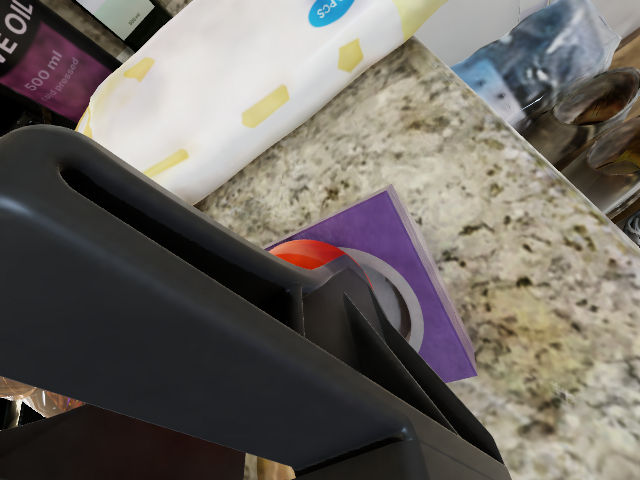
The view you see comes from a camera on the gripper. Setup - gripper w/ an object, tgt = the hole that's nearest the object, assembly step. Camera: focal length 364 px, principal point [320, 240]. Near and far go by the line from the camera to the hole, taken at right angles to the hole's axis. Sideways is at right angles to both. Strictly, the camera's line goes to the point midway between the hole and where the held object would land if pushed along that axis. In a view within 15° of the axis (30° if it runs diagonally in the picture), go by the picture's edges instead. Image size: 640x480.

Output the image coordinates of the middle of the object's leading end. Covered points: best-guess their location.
[310, 304]

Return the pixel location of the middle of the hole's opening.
[343, 321]

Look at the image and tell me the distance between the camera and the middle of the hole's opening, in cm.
16.4 cm

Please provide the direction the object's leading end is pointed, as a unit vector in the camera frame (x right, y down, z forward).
[0.26, -0.23, 0.94]

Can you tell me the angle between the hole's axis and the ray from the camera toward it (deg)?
32

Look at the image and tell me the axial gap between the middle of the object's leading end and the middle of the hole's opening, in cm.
0.49

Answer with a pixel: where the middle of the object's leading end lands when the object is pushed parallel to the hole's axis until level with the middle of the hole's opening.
[313, 299]

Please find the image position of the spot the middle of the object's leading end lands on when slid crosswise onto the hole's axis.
[340, 326]

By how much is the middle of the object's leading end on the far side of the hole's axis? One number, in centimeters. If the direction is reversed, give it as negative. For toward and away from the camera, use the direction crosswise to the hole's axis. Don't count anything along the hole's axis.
-0.15

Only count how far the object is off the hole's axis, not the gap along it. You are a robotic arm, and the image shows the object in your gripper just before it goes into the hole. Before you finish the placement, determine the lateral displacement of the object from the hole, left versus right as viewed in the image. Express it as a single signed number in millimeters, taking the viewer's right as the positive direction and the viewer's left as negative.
-16.1 mm

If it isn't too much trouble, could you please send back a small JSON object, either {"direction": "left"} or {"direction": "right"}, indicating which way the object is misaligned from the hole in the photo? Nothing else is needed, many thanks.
{"direction": "left"}

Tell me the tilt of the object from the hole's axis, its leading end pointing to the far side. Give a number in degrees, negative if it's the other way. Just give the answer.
4

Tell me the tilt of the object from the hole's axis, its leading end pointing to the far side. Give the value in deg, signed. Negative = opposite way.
4
